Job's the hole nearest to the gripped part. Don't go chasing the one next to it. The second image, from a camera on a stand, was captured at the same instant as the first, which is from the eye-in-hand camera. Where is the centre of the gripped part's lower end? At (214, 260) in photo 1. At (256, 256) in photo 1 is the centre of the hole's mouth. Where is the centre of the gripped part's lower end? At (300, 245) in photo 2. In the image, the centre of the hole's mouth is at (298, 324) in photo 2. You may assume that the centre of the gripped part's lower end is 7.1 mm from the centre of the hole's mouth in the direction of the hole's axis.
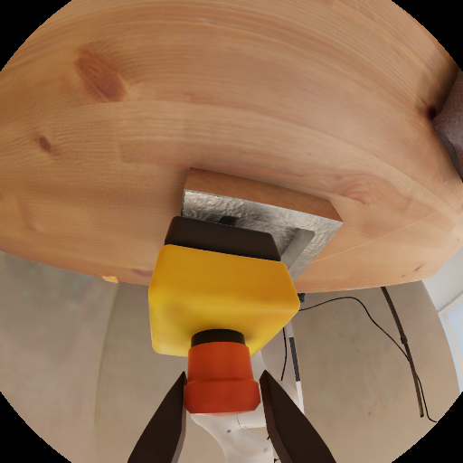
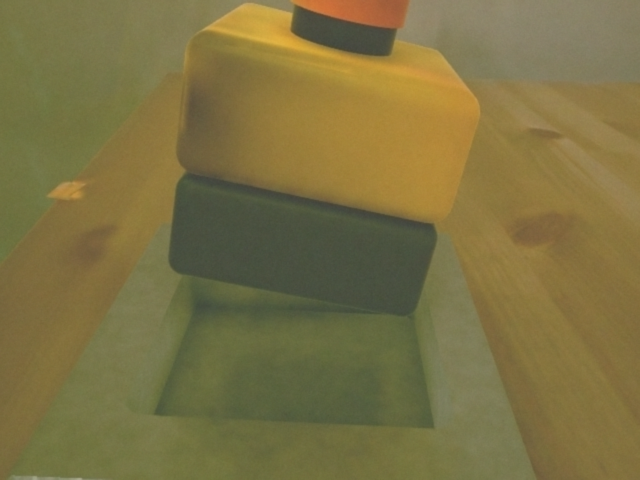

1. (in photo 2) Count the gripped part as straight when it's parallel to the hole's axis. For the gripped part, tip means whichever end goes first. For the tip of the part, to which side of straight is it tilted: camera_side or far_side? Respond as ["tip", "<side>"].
["tip", "camera_side"]
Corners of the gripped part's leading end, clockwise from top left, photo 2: (215, 188), (396, 224), (414, 322), (165, 275)
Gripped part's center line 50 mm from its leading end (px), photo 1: (214, 316)
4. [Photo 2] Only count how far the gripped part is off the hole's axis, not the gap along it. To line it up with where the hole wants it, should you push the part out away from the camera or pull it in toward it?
Pull in
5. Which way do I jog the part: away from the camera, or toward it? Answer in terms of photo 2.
toward
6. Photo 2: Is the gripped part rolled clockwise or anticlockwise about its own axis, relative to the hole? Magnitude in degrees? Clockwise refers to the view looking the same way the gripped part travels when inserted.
Clockwise, 1 degree
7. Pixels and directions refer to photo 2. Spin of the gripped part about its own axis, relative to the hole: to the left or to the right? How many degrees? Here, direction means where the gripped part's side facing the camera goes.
Left, 1 degree
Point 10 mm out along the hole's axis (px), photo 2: (298, 294)
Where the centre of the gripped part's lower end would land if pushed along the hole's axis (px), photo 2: (299, 264)
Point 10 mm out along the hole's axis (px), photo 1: (257, 266)
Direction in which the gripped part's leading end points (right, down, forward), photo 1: [-0.06, -0.58, 0.81]
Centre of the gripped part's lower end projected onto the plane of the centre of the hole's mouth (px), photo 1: (214, 253)
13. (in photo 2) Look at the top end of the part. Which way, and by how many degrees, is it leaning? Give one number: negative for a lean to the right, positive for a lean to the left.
-9°
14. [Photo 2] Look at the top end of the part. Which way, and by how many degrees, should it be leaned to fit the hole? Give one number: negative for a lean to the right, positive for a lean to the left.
+9°
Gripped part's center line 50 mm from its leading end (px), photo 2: (329, 95)
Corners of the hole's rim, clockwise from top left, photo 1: (220, 214), (317, 231), (277, 282), (202, 276)
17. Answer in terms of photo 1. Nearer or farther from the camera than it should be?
nearer
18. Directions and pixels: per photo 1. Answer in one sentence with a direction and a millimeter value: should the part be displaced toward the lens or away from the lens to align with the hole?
It should be displaced 10.0 mm away from the lens.
